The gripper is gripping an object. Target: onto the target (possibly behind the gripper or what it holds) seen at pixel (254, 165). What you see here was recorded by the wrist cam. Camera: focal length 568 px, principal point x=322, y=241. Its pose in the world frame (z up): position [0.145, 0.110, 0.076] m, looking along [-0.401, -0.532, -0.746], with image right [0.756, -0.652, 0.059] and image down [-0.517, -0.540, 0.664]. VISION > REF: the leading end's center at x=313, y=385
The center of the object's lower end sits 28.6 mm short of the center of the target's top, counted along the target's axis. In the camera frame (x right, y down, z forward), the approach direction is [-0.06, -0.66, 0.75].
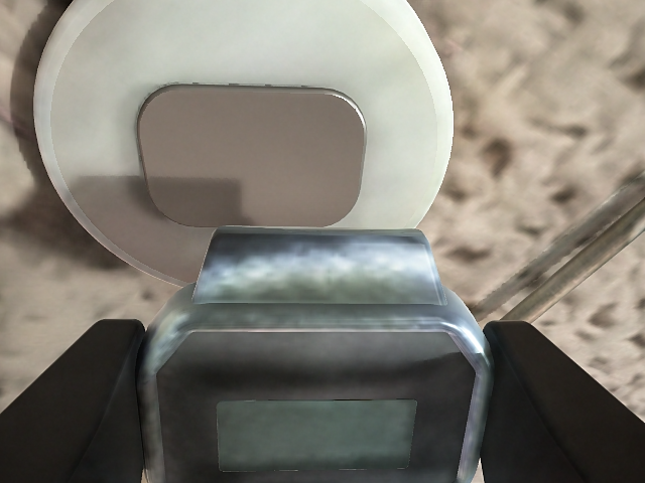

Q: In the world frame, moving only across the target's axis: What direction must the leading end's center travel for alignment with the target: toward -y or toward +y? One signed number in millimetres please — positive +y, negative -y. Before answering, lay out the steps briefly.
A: Move to the right ≈ -7.0 mm, along [0.73, -0.69, 0.00]
Move further from the camera ≈ -9.7 mm, along [-0.69, -0.73, 0.00]
y: -7.0 × -0.69 + -9.7 × -0.73 = 11.9 mm
Final answer: 11.9

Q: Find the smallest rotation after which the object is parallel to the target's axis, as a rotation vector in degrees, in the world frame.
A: [13, -12, 0]

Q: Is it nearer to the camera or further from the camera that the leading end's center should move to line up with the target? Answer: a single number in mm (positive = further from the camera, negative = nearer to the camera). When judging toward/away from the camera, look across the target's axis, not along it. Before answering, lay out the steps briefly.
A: Leading end at x=313, y=385, target at x=254, y=165
Gap along the axis ≈ 28.6 mm
Pushed straight on, it lands at x=304, y=220
Its miss has a component of 54.9 px further from the camera
Scale that way ≈ 5.66 px/mm
Offset = 54.9 / 5.66 = 9.7 mm
Final answer: -9.7

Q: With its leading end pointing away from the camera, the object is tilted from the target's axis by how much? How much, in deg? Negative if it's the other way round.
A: 18

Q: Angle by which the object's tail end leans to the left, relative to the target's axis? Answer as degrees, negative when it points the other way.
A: 0
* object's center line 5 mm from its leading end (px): x=315, y=416
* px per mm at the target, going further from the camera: 6.2
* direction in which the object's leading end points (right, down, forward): [-0.06, -0.40, 0.91]
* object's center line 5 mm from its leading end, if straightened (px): x=315, y=426
